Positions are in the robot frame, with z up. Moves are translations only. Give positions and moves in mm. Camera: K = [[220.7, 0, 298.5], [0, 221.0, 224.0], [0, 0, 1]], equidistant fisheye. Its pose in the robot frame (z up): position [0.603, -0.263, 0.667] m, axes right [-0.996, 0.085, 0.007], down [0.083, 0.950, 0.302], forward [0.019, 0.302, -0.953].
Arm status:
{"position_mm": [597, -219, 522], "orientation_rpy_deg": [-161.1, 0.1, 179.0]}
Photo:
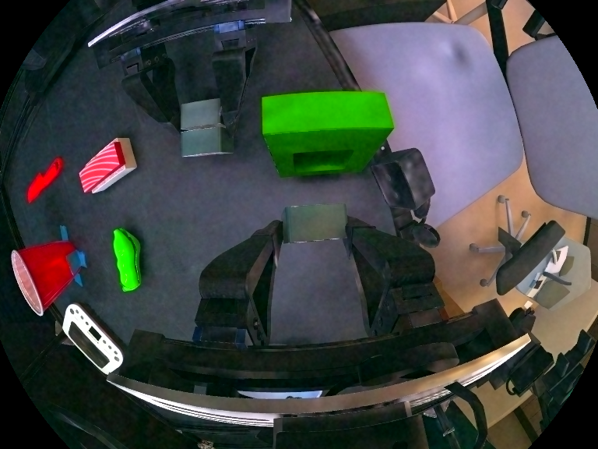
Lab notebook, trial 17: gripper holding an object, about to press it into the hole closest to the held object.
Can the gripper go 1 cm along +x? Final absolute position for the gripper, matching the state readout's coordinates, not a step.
[607, -219, 522]
